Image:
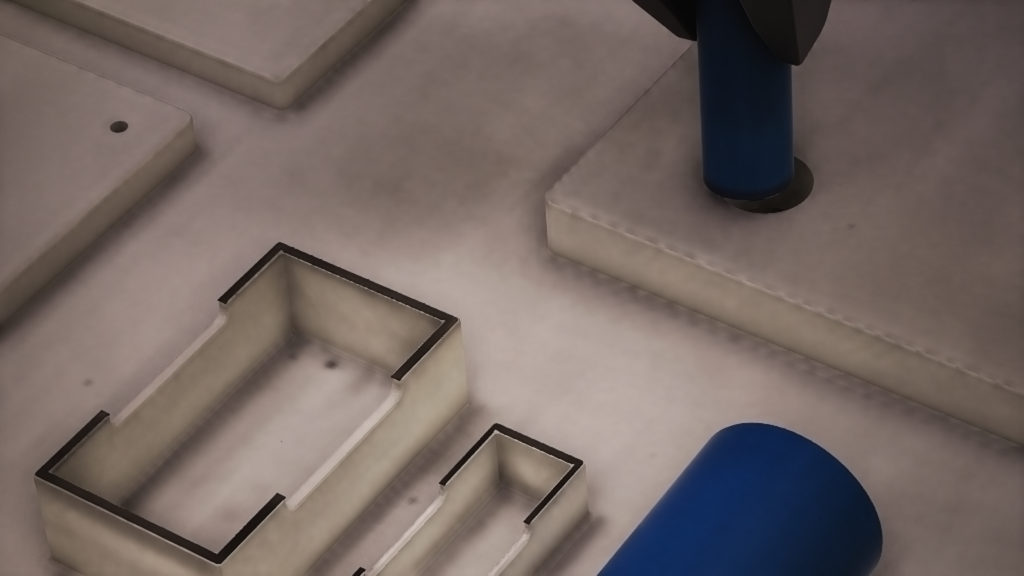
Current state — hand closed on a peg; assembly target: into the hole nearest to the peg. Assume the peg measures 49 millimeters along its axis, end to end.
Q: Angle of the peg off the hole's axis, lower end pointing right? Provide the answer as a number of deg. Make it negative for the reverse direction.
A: 1
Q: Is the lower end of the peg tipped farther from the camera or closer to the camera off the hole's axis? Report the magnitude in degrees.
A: 8 degrees closer
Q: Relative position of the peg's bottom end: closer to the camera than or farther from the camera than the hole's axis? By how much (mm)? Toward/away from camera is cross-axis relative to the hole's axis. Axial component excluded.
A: 1.4 mm closer
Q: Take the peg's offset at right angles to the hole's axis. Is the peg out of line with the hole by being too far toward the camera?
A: Yes
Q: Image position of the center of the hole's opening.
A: (765, 181)
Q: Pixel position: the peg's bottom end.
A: (748, 177)
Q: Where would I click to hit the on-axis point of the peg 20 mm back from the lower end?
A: (745, 80)
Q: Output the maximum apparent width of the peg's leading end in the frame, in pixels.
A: 91
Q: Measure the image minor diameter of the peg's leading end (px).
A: 49
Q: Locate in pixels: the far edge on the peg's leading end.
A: (748, 153)
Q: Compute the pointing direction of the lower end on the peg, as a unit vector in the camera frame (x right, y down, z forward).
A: [0.07, 0.82, 0.56]
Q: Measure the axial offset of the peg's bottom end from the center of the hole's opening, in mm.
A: 2.1
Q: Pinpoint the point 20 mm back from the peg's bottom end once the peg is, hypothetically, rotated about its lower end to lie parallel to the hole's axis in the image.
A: (747, 89)
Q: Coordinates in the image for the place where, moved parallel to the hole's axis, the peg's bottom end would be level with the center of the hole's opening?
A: (748, 186)
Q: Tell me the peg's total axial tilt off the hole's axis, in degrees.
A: 8
